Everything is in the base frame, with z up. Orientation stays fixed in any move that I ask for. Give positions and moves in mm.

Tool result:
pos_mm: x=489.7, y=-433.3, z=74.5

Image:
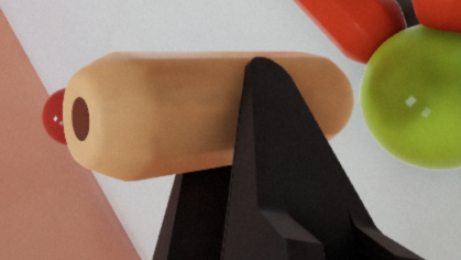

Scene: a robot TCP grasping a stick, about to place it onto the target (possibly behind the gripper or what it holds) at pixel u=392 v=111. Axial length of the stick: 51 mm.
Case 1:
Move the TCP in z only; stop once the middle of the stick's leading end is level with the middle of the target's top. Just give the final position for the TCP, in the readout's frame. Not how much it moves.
x=489.7, y=-433.3, z=56.0
